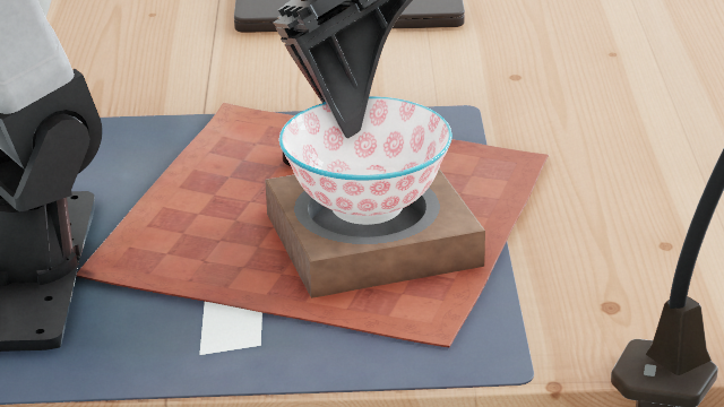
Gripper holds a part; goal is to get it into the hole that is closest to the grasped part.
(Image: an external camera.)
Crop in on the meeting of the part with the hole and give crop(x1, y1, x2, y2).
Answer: crop(230, 40, 480, 290)
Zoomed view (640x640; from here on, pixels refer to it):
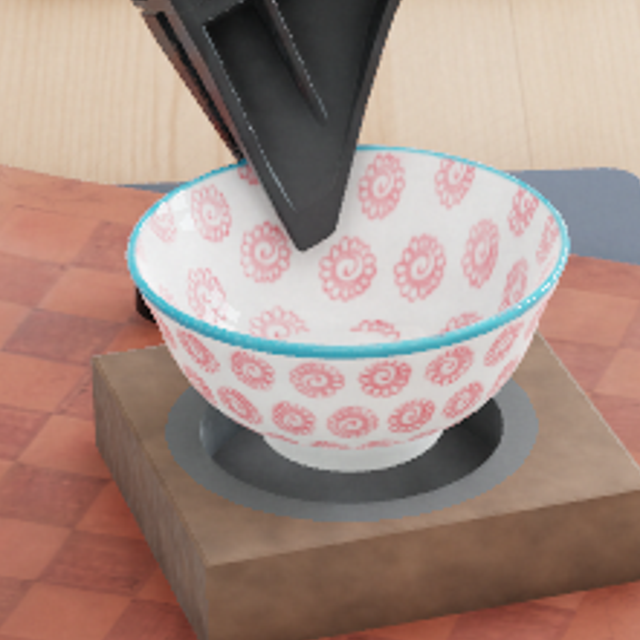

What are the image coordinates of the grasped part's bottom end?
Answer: [352, 427]

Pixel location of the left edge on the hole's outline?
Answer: [199, 428]

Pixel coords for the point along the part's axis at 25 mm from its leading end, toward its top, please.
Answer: [350, 349]

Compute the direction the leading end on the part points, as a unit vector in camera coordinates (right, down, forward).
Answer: [0.03, 0.87, 0.50]

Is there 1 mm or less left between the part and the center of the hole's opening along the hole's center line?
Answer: Yes

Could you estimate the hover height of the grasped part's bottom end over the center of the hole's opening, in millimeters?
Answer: 0.3 mm

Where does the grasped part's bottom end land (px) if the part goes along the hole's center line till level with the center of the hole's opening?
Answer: [352, 428]

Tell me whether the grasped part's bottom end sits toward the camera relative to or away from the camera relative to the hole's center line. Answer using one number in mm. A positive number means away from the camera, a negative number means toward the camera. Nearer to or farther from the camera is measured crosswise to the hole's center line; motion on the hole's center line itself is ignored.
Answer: -1.4

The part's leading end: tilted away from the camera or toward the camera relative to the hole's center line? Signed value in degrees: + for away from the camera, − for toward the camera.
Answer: 0

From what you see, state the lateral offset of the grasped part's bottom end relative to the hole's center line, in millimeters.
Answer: 1.5 mm
